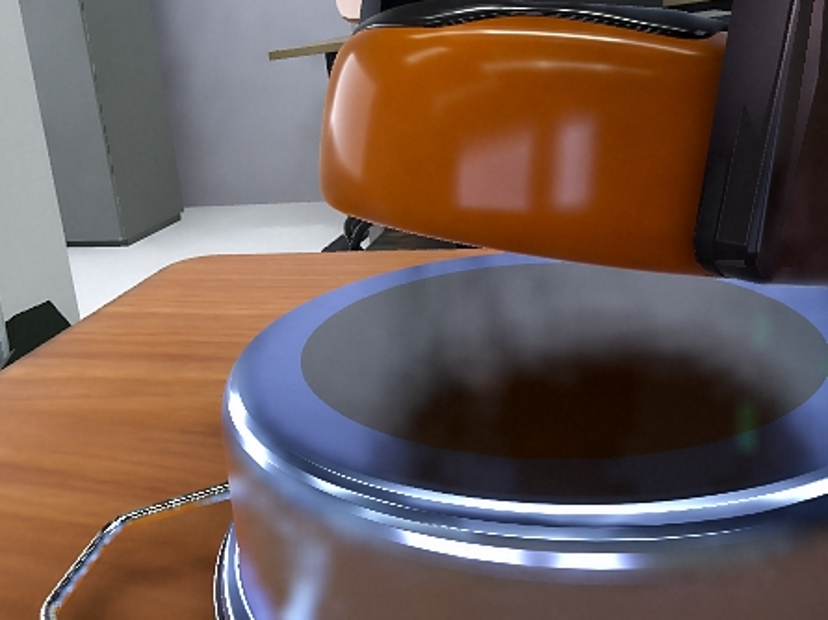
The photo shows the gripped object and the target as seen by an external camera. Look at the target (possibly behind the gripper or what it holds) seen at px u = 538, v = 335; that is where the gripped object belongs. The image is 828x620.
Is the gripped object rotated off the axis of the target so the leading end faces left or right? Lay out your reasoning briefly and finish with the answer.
Leading end at [538, 232]
20 mm back along its center line: [560, 81]
If it were straight, that would be at [524, 82]
The difference has a component of 36.2 px right
At about 8.23 px/mm, that's 36.2 / 8.23 = 4.4 mm
Its top leans asin(4.4 / 20) = 13° that way, so its leading end points left
So: left

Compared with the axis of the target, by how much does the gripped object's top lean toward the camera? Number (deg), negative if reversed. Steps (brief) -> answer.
If it were straight, the gripped object would be seen about 74° from end-on
It's seen about 84° from end-on
Its top leans 84 - 74 = 10° away from the camera, so its leading end points toward the camera
So: -10

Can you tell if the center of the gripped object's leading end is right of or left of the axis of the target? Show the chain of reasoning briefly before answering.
Leading end at [538, 232], target at [538, 335]
Gap along the axis ≈ 14.8 mm
Pushed straight on, it lands at [548, 338]
Its miss has a component of 8.9 px right
Scale that way ≈ 7.79 px/mm
Offset = 8.9 / 7.79 = 1.1 mm
So: right

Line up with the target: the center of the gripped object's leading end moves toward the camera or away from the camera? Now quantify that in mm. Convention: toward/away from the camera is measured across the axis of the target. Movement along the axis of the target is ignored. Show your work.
Leading end at [538, 232], target at [538, 335]
Gap along the axis ≈ 14.8 mm
Pushed straight on, it lands at [548, 338]
Its miss has a component of 2.6 px toward the camera
Scale that way ≈ 2.82 px/mm
Offset = 2.6 / 2.82 = 0.9 mm
So: away, 0.9 mm

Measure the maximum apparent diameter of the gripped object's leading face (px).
483 px

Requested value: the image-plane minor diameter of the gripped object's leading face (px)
45 px
